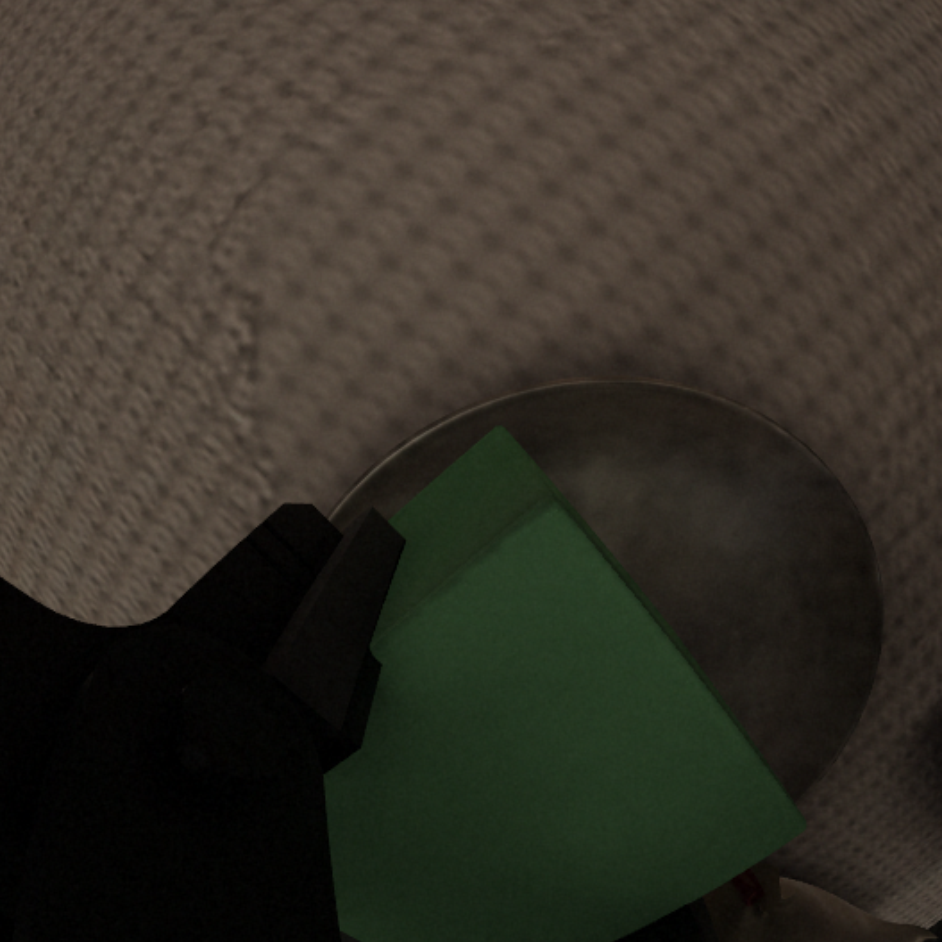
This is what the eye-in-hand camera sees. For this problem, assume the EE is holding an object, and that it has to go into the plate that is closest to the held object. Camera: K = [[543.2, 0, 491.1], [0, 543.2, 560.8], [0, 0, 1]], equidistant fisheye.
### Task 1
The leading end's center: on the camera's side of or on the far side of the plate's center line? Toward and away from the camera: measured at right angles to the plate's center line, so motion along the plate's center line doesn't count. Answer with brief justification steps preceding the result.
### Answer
Leading end at (486, 626), plate at (601, 723)
Gap along the axis ≈ 7.5 mm
Pushed straight in, it lands at (487, 607)
Its miss has a component of 130.4 px towards the camera
Scale that way ≈ 4.19 px/mm
Offset = 130.4 / 4.19 = 31.1 mm
Answer: Camera's side

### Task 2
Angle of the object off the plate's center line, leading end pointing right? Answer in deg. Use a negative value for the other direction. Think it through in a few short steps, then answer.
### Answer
Leading end at (486, 626)
30 mm back along its center line: (494, 739)
If it were straight, that would be at (478, 741)
The difference has a component of 16.1 px right
At about 7.93 px/mm, that's 16.1 / 7.93 = 2.0 mm
Its rear end leans asin(2.0 / 30) = 4° that way, so its leading end points left
Answer: -4

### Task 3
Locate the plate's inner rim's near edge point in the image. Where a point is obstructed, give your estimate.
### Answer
(569, 389)

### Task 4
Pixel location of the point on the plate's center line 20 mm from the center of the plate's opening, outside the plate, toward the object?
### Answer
(616, 790)

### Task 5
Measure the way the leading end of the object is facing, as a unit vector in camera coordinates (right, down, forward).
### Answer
[-0.04, -0.36, 0.93]

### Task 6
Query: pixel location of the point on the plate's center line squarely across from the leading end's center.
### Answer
(606, 746)
